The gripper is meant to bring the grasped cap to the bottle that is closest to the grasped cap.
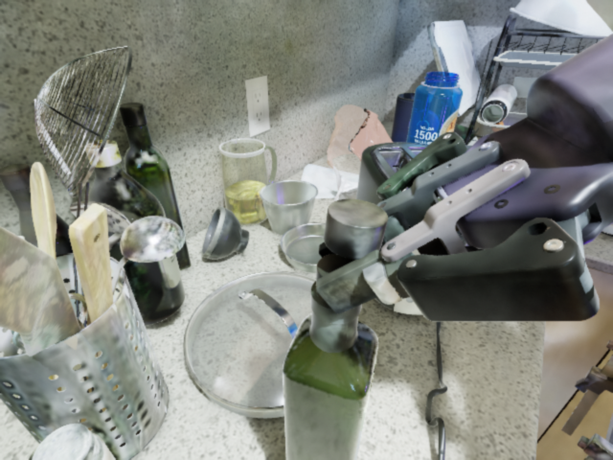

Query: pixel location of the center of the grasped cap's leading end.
(351, 243)

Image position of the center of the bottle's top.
(339, 266)

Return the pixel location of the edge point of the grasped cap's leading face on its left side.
(323, 239)

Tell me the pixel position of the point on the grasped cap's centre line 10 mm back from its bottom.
(354, 227)

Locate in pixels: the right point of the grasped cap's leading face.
(380, 248)

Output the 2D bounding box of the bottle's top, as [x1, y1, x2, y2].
[316, 253, 361, 281]

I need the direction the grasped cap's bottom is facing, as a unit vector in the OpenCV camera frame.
[-0.10, 0.85, 0.51]

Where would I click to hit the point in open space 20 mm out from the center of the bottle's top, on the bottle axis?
(341, 236)

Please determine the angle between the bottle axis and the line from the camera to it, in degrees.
51

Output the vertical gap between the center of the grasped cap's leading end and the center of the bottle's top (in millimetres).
15.2

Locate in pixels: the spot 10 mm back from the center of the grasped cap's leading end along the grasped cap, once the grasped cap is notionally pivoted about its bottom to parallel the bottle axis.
(353, 227)

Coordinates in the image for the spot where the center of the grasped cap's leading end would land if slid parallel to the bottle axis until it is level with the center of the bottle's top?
(349, 266)

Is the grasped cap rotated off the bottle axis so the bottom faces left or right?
Left

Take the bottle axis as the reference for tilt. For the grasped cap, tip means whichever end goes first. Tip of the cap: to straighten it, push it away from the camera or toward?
Away

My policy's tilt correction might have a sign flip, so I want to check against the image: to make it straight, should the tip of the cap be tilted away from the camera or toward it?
The tip should be tilted away from the camera.

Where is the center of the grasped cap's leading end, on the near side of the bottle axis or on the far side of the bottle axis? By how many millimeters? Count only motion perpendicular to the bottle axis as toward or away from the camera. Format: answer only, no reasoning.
1.5 mm to the far side
